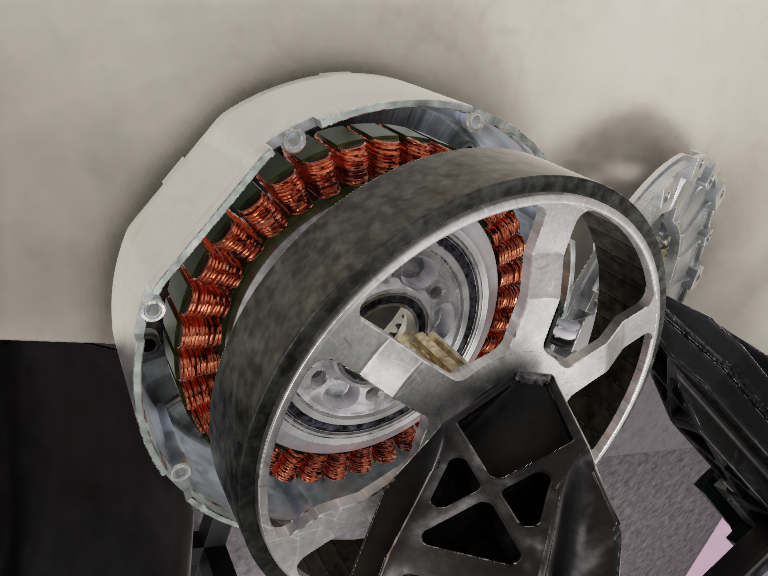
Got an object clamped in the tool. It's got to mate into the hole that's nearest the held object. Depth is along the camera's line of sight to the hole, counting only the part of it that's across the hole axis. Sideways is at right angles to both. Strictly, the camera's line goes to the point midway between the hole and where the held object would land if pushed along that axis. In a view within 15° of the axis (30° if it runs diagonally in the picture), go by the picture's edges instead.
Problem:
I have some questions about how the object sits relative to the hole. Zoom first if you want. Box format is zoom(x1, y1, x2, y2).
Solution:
zoom(320, 280, 490, 450)
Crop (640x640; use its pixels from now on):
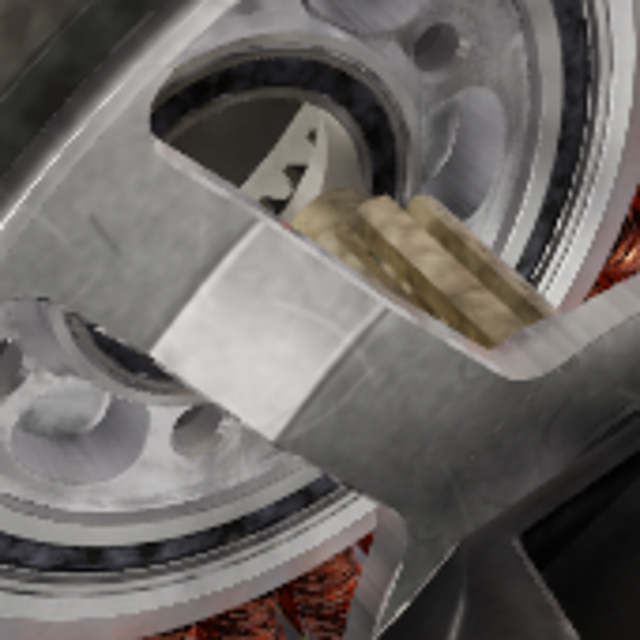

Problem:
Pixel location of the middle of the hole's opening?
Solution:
x=241, y=224

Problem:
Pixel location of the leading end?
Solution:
x=329, y=236

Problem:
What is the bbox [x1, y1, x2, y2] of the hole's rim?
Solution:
[113, 98, 362, 345]

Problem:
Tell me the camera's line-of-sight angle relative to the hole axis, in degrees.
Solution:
44°

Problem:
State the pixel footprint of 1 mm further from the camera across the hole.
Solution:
13.7

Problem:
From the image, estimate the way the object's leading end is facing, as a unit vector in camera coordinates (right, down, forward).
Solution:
[-0.49, -0.44, 0.75]

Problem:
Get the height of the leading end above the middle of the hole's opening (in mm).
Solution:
2 mm

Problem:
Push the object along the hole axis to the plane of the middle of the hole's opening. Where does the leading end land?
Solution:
x=311, y=217

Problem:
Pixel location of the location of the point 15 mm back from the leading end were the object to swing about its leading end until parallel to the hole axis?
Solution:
x=486, y=392

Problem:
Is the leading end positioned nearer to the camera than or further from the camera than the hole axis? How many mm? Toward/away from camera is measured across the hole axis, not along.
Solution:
Further, 3 mm

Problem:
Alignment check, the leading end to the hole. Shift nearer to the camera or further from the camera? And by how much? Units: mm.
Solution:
Nearer, 3 mm

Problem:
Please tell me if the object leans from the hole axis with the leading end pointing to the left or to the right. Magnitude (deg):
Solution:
0°

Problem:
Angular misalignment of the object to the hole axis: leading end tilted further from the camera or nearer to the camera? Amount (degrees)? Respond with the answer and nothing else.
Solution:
Nearer, 1°
